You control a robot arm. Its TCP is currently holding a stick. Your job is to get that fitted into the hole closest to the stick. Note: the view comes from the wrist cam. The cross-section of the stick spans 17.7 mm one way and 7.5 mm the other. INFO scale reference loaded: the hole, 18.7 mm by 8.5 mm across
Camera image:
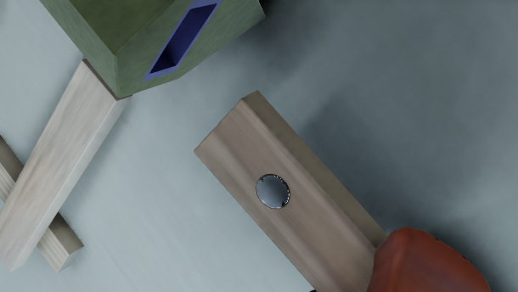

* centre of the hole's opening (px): (182, 39)
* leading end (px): (224, 120)
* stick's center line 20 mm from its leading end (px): (288, 192)
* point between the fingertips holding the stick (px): (383, 289)
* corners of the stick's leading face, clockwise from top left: (241, 97), (257, 88), (209, 140), (191, 151)
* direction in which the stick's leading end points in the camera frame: [-0.67, -0.75, 0.05]
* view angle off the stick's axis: 82.1°
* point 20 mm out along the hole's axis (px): (245, 113)

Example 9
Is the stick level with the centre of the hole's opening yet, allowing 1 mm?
no
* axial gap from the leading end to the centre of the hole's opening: 16.8 mm
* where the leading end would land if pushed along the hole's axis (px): (174, 60)
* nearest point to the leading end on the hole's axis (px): (234, 101)

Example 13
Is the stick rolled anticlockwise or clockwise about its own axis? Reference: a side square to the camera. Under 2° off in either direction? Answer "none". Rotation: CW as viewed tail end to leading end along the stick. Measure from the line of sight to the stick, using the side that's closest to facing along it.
anticlockwise

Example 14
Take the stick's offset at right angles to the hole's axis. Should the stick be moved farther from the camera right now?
No

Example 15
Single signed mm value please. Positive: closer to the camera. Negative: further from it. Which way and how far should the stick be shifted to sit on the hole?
6.4

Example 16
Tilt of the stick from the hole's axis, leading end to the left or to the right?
left

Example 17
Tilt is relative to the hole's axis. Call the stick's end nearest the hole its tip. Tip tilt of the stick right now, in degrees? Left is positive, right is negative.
+1.6°

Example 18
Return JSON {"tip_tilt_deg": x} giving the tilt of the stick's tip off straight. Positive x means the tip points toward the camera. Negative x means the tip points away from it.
{"tip_tilt_deg": 6.0}

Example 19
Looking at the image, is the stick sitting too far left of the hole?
Yes

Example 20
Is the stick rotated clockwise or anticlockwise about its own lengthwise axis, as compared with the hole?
clockwise

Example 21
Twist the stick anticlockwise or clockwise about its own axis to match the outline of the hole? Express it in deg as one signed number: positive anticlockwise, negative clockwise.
+6.6
